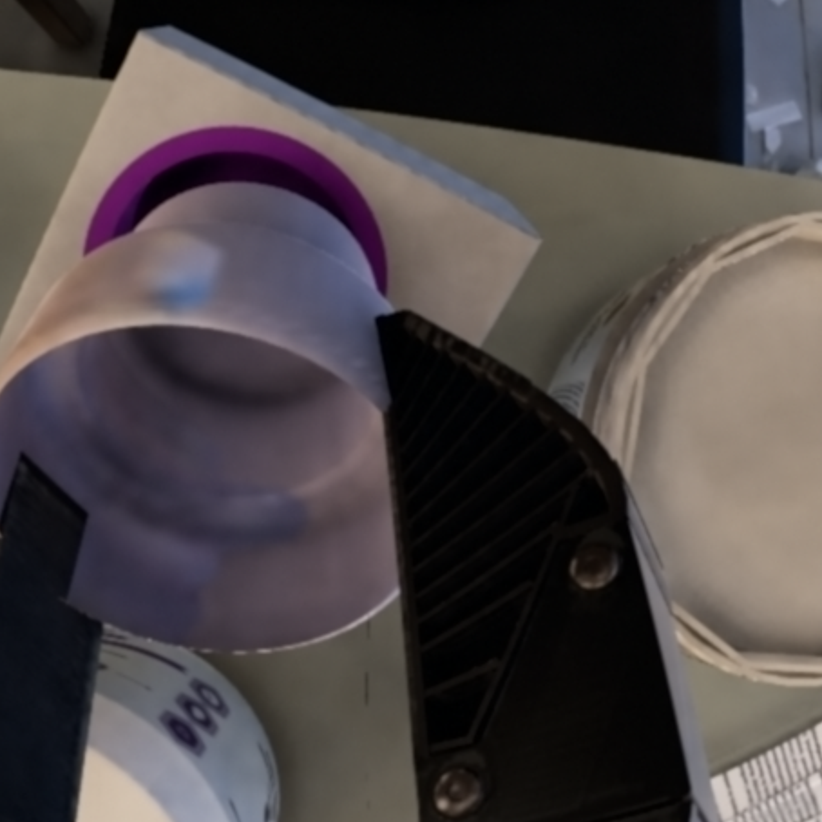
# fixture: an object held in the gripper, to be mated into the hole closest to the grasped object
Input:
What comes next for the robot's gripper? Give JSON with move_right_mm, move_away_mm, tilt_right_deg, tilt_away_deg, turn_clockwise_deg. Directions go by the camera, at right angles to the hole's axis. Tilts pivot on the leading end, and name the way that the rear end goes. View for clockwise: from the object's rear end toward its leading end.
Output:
{"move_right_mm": -3.1, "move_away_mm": -0.2, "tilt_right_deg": -1, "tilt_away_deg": -15, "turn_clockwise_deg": 0}

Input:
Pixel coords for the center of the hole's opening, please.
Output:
(232, 279)

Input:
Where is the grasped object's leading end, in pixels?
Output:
(246, 293)

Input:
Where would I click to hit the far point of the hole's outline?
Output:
(200, 393)

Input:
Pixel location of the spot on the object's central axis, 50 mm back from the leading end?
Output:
(201, 483)

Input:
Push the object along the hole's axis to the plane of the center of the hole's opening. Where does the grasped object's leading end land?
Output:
(249, 285)

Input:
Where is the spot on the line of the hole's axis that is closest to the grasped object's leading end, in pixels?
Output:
(230, 287)
